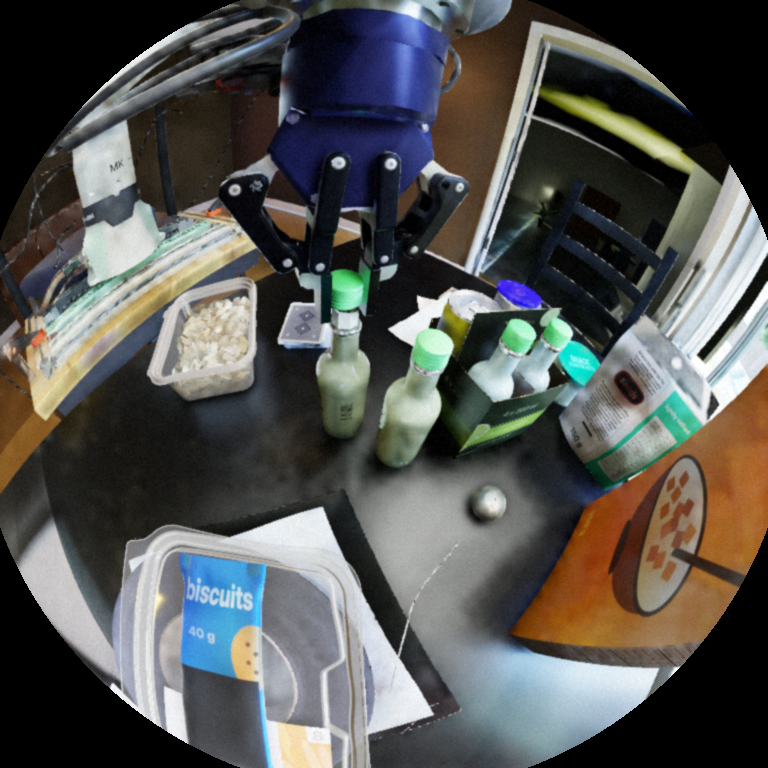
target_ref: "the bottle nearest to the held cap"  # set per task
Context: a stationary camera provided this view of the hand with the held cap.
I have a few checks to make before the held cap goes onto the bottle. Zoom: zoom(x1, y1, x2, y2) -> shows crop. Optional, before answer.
zoom(290, 240, 390, 340)
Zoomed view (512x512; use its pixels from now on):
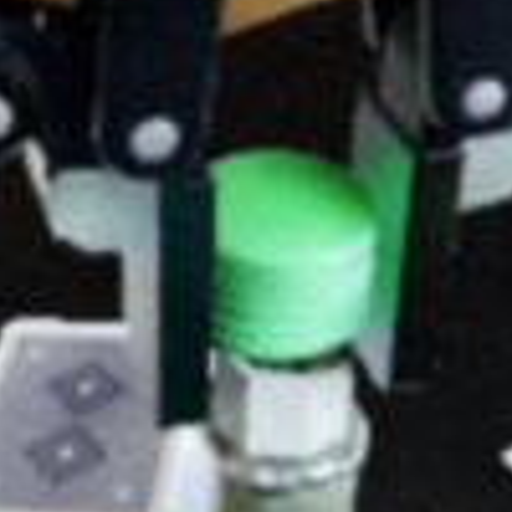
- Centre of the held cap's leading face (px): (270, 303)
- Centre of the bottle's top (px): (286, 336)
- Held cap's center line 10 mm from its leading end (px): (275, 244)
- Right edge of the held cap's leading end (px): (366, 309)
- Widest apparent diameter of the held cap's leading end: 192 px
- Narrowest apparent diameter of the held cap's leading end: 122 px
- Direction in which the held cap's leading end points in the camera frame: [-0.16, 0.54, 0.82]
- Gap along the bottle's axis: 9.4 mm
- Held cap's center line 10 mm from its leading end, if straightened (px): (273, 241)
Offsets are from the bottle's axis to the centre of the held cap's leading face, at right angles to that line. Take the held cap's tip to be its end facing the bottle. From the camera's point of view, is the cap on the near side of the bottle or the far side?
The near side.
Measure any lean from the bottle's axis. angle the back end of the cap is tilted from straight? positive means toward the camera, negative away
+5°
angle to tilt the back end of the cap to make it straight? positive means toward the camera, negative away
-5°
